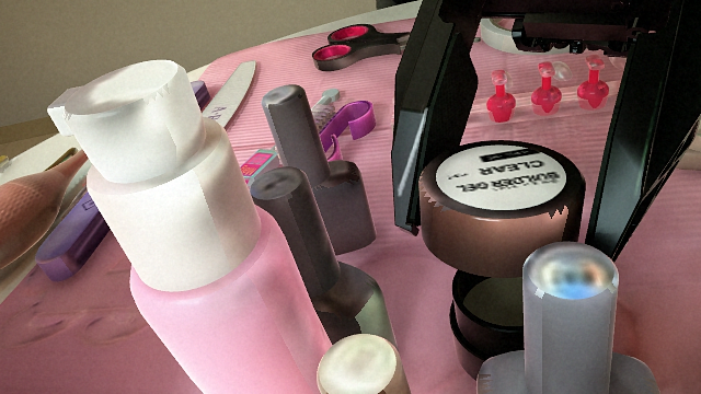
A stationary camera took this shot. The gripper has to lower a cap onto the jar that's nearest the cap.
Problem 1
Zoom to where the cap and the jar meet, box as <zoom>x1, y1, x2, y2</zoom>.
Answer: <zoom>371, 64, 701, 394</zoom>
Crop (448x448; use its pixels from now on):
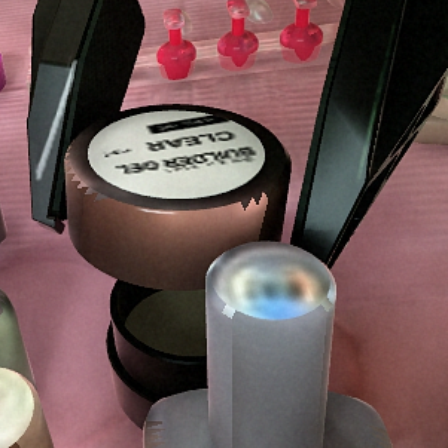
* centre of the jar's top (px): (189, 299)
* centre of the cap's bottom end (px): (170, 224)
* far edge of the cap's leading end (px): (165, 170)
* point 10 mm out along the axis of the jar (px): (186, 264)

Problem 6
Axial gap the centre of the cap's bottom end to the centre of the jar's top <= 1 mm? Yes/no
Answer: no
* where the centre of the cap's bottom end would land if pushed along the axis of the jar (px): (180, 322)
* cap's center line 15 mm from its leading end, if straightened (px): (164, 157)

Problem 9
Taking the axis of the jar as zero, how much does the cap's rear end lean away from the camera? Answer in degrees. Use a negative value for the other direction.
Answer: 5

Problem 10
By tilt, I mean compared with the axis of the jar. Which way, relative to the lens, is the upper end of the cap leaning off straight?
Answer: Away from the lens

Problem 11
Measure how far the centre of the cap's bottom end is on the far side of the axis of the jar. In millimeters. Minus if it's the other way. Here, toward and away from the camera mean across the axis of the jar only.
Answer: -6.2

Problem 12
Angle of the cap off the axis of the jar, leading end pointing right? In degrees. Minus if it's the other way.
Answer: -5

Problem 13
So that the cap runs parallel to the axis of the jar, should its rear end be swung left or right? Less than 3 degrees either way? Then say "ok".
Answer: left
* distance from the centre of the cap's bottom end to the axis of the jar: 6.6 mm
